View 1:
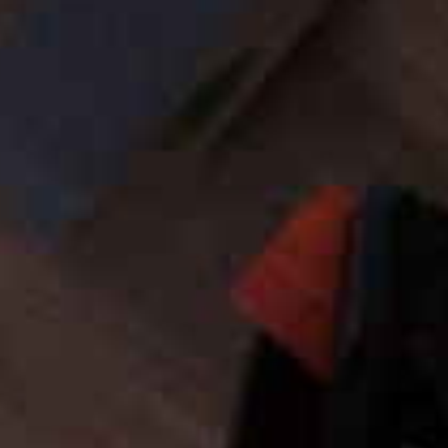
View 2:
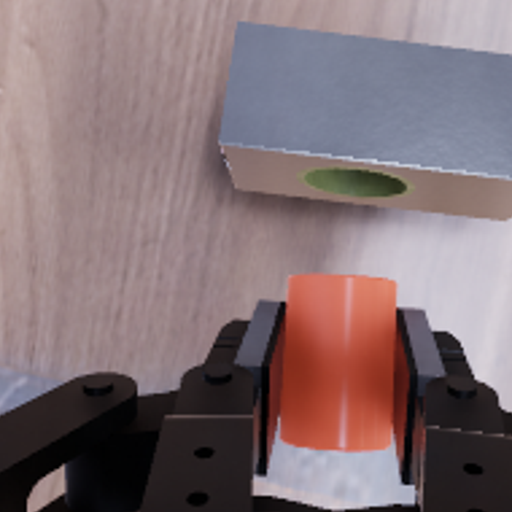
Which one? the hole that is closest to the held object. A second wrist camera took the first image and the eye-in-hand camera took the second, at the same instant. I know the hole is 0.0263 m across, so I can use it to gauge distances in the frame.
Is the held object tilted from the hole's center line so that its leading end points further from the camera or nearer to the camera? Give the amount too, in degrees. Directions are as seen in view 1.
1° further

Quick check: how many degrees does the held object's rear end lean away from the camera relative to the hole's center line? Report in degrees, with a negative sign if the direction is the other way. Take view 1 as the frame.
-1

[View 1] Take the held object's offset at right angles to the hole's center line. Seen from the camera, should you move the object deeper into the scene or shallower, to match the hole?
Deeper

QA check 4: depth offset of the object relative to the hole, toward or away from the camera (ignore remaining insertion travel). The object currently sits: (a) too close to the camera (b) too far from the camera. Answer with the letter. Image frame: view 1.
a

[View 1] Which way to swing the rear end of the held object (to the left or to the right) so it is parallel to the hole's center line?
left
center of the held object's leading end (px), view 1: x=282, y=239
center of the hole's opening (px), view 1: x=213, y=98
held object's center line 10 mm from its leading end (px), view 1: x=329, y=281
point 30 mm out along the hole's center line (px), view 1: x=337, y=222
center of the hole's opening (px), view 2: x=355, y=183
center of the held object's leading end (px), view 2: x=342, y=279
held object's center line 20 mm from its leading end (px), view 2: x=338, y=369
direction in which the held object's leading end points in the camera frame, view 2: [0.05, -0.98, 0.18]
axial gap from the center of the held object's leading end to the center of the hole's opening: 0.0265 m
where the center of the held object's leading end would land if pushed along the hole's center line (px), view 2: x=354, y=168
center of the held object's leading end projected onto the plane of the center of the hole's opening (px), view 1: x=168, y=123
